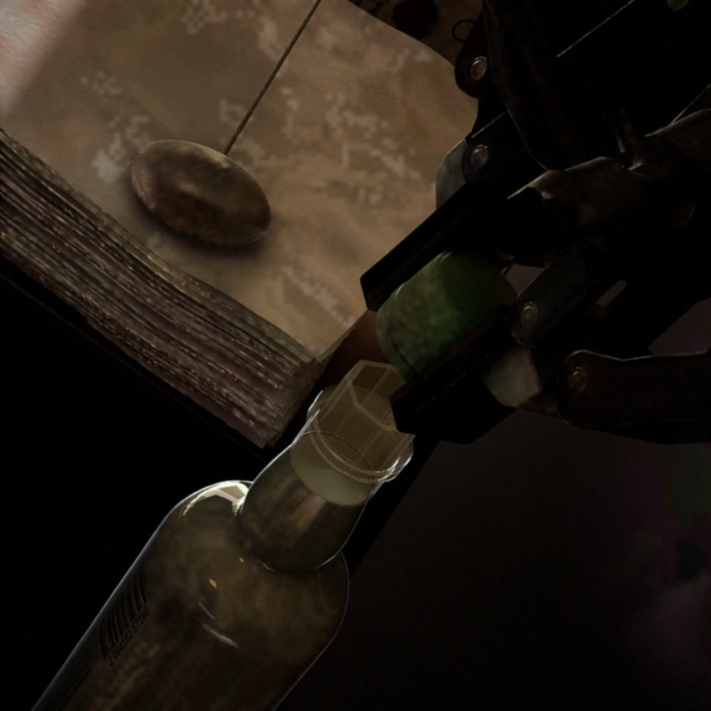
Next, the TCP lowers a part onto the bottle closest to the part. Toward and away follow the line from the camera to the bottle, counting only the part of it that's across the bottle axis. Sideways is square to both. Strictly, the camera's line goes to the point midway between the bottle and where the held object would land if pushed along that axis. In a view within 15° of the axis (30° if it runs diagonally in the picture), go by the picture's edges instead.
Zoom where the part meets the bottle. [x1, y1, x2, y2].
[320, 280, 590, 550]
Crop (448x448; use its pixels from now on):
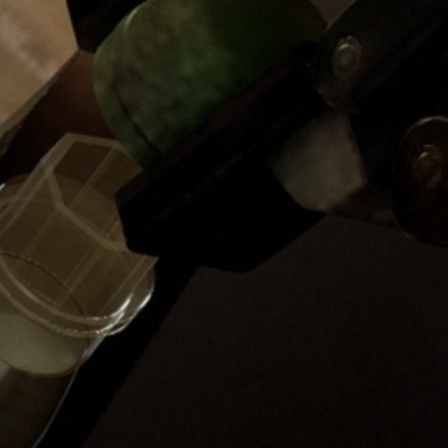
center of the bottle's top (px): x=112, y=193
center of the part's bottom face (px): x=168, y=114
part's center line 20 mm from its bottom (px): x=270, y=28
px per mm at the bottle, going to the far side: 4.8
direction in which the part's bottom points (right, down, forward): [-0.61, 0.53, 0.59]
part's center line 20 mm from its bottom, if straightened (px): x=248, y=9
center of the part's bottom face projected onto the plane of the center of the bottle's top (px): x=122, y=175
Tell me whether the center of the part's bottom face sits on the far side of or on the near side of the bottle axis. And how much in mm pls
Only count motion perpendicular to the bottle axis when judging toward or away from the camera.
far side, 4 mm
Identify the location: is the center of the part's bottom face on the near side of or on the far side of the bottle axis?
far side
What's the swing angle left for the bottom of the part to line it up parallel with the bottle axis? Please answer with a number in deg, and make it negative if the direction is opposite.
-10
